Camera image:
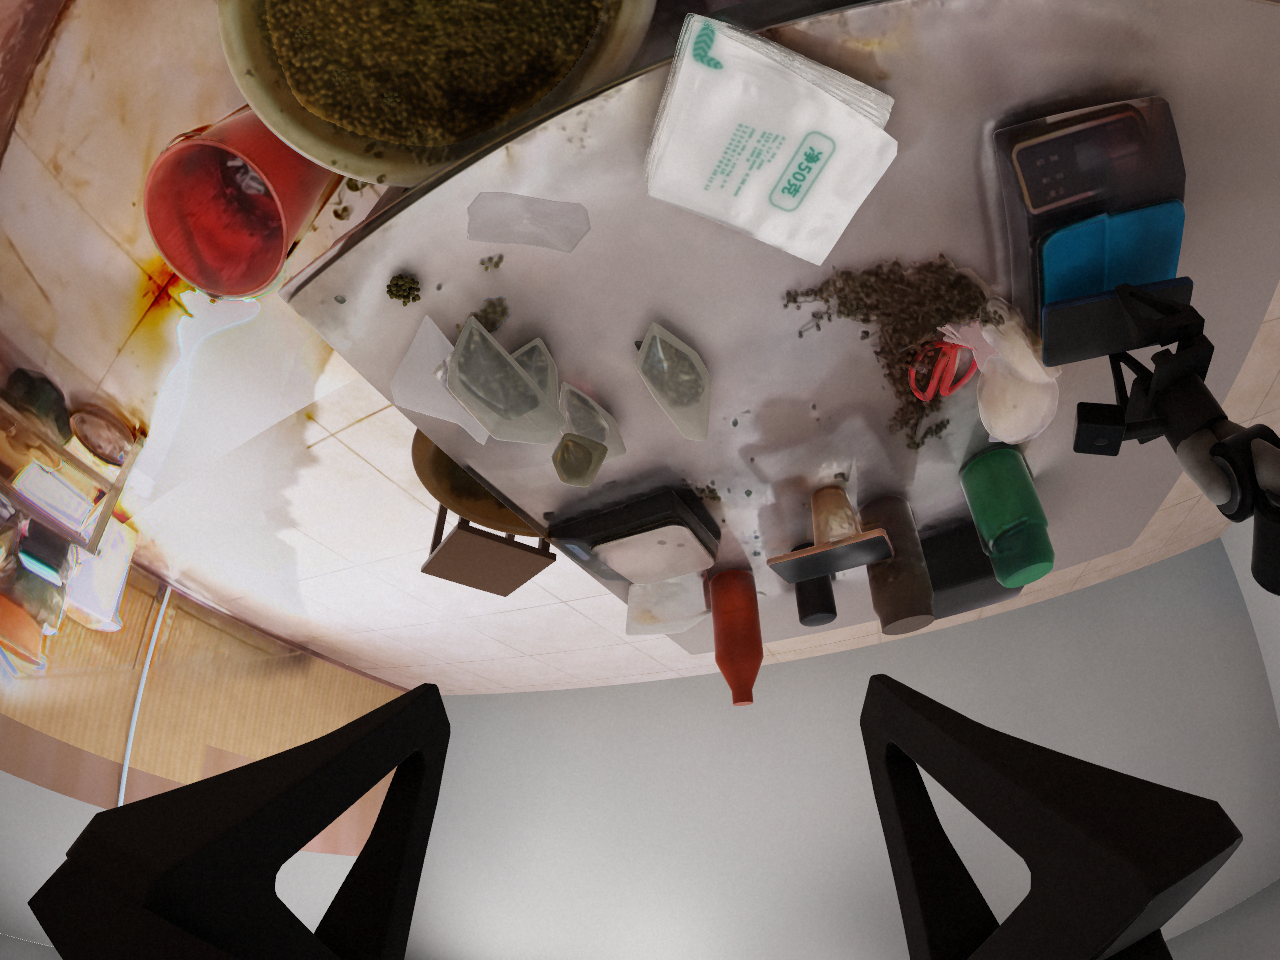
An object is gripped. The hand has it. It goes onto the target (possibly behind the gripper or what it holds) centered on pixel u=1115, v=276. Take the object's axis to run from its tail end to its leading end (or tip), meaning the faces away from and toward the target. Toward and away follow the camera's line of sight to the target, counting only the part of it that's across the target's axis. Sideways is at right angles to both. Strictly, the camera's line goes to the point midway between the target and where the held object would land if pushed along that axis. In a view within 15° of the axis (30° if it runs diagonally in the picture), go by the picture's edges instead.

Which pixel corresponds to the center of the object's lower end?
[1117, 318]

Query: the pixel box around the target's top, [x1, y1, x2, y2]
[1040, 196, 1188, 353]

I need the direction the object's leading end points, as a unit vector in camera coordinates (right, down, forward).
[0.13, -0.83, 0.55]

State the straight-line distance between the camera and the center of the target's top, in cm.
58.9 cm

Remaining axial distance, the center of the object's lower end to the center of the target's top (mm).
29 mm

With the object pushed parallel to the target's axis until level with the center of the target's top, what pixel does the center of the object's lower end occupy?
[1101, 298]

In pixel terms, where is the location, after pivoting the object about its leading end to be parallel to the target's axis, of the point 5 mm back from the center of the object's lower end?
[1119, 322]

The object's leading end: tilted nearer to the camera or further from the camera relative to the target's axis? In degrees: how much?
Further, 7°

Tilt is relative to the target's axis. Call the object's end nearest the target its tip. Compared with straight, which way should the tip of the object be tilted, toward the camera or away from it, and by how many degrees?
Toward the camera, 7°

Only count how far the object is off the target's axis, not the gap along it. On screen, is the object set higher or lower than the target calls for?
lower

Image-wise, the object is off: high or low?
Low

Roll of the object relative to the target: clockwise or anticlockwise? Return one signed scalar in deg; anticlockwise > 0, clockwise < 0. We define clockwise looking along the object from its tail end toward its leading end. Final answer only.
0
